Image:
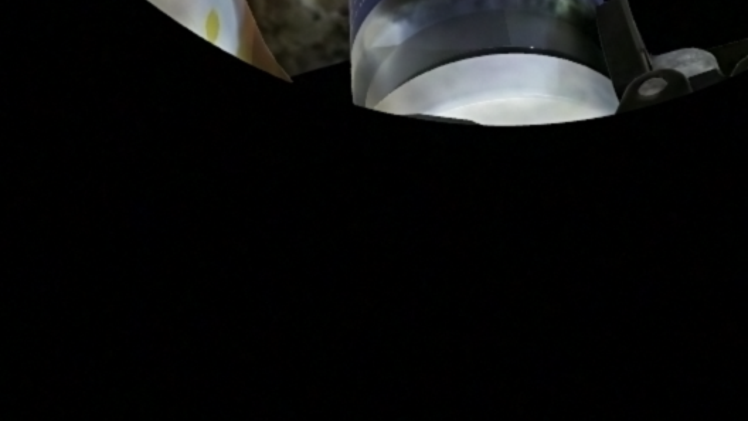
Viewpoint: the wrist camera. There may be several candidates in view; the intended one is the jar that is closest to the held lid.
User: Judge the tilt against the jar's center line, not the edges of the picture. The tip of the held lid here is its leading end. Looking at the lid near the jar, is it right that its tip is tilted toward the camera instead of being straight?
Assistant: No
